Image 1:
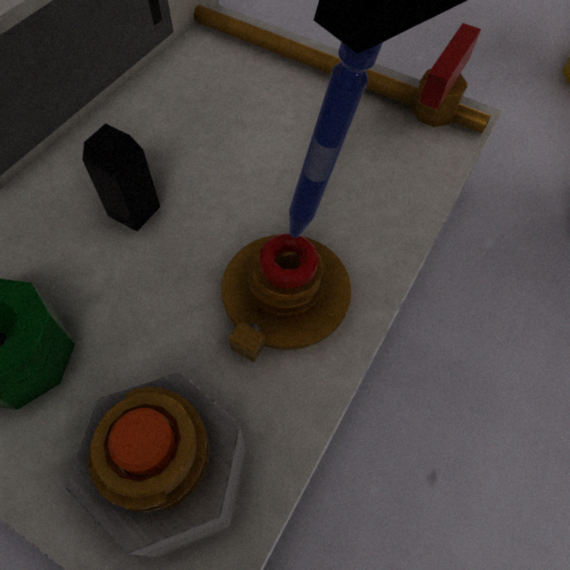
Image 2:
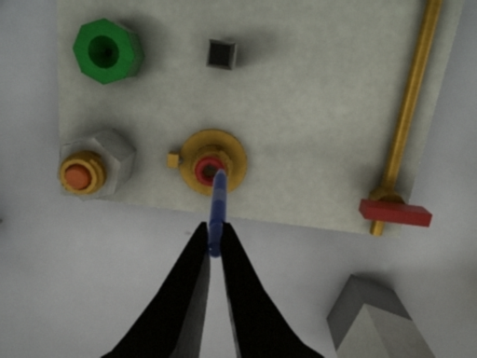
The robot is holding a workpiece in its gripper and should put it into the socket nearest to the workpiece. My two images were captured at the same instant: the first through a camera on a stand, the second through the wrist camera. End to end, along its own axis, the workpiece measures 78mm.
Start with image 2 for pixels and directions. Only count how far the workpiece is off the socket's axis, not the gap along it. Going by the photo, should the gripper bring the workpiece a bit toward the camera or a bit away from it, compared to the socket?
A bit away from the camera, 3.4 mm.
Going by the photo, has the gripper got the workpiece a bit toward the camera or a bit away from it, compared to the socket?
A bit toward the camera, 3.4 mm.
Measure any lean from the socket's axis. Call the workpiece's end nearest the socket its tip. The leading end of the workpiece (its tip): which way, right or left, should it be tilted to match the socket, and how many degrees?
Right, 5°
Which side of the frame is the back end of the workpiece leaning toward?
Right
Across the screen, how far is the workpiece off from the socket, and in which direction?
6.3 mm to the right
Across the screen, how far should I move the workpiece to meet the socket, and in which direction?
6.3 mm to the left
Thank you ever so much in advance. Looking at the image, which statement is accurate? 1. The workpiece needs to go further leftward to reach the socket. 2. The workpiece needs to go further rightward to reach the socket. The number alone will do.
1
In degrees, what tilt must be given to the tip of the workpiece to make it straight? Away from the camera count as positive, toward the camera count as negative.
+7°
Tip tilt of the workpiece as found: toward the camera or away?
As found, the tip is tilted 7° toward the camera.
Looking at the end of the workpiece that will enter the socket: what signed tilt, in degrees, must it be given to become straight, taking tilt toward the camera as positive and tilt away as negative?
-7°
